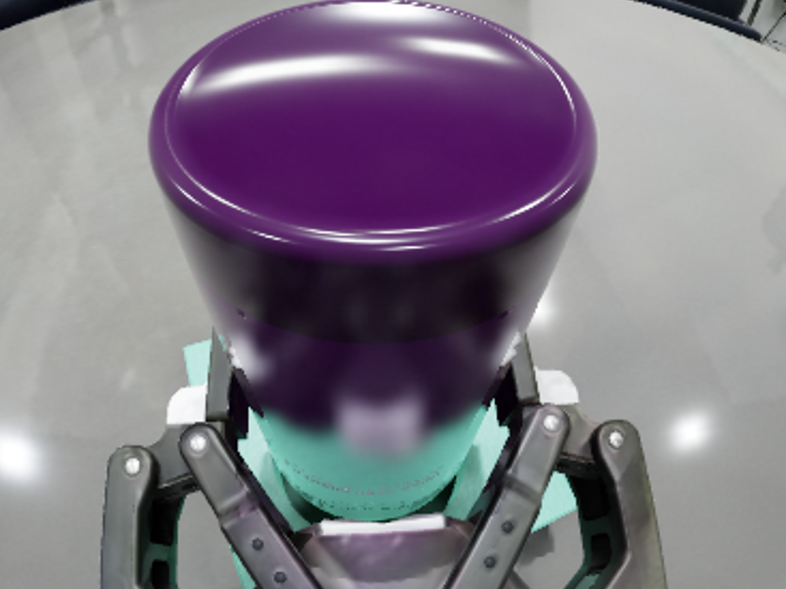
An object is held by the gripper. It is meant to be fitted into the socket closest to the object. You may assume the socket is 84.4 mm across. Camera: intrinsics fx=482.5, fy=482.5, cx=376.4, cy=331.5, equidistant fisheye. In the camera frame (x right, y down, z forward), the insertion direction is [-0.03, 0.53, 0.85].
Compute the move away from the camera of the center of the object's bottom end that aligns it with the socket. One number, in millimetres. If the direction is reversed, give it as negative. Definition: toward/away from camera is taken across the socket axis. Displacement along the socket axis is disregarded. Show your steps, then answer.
Leading end at (368, 422), socket at (369, 444)
Gap along the axis ≈ 5.1 mm
Pushed straight in, it lands at (368, 426)
Its miss has a component of 17.3 px further from the camera
Scale that way ≈ 2.19 px/mm
Offset = 17.3 / 2.19 = 7.9 mm
So: -7.9
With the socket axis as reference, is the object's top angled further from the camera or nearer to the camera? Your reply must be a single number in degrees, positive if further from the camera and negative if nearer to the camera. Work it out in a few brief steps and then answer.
If it were straight, the object would be seen about 21° from end-on
It's seen about 18° from end-on
Its top leans 21 - 18 = 3° nearer to the camera, so its leading end points further from the camera
So: -3
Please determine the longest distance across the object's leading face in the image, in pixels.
195 px
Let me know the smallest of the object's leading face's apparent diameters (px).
184 px
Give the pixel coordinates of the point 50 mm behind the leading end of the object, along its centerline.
(369, 376)
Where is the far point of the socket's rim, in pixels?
(373, 357)
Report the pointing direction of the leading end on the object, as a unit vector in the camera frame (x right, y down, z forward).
[-0.02, 0.48, 0.88]
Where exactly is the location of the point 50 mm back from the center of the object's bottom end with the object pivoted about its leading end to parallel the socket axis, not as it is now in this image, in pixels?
(370, 368)
